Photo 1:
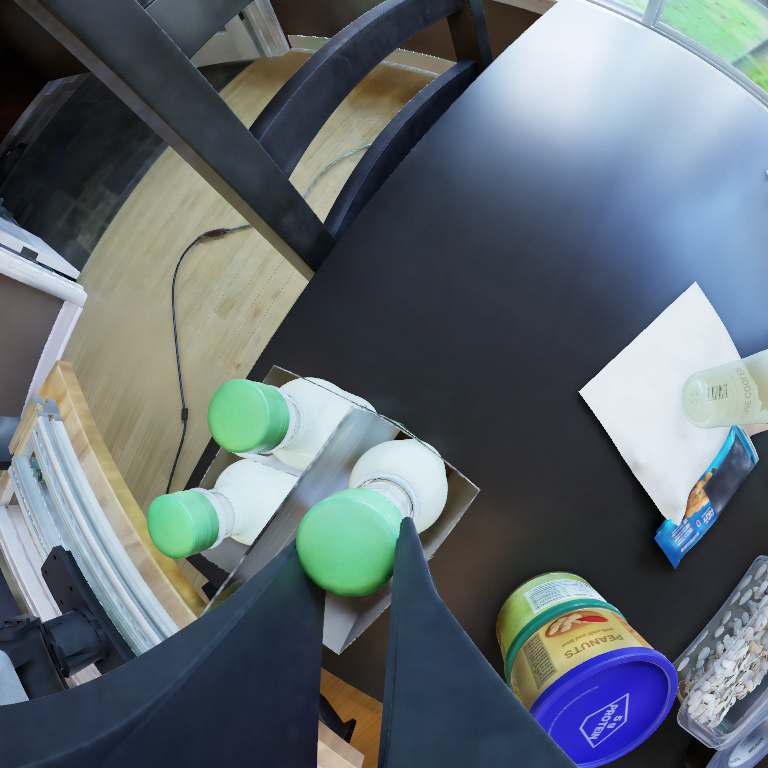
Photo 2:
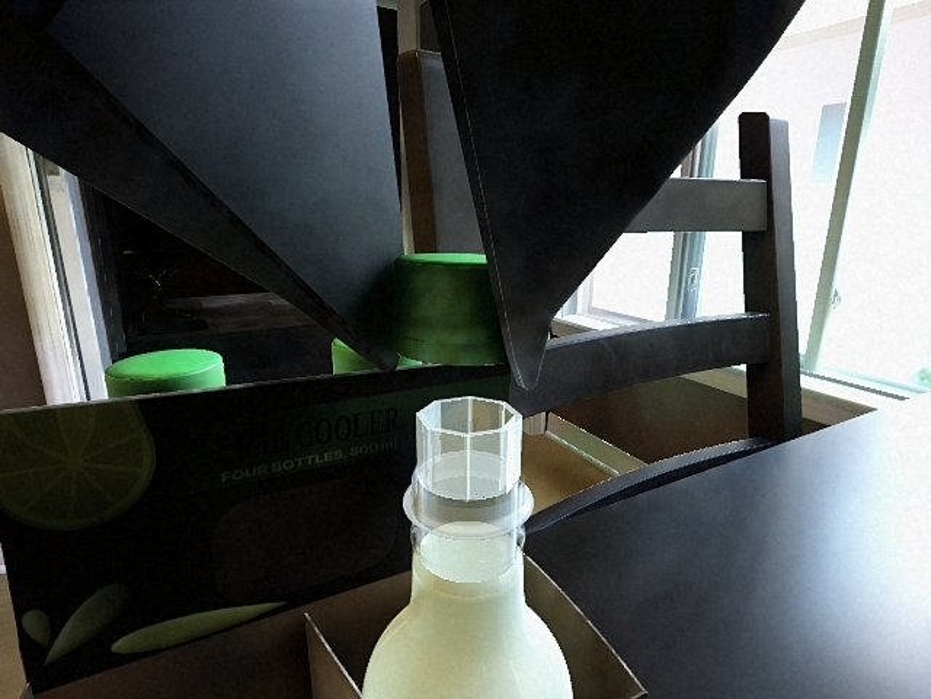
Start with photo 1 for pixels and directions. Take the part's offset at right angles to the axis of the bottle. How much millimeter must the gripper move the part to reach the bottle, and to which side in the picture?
1.1 mm to the right

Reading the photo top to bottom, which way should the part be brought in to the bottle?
Toward the top

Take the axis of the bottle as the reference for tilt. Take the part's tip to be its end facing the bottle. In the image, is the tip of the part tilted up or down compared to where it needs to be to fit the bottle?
down

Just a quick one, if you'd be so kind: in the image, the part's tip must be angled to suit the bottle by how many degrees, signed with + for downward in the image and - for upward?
-2°

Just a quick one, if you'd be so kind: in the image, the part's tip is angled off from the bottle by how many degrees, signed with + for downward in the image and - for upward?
+2°
